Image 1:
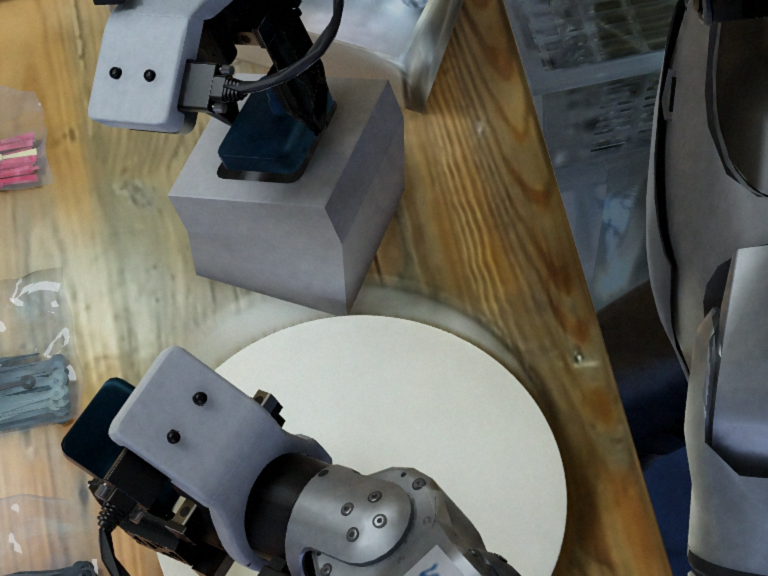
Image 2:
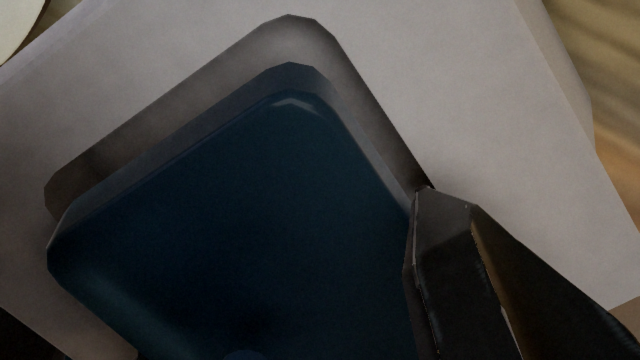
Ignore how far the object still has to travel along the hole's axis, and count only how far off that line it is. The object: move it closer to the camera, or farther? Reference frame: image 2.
Closer
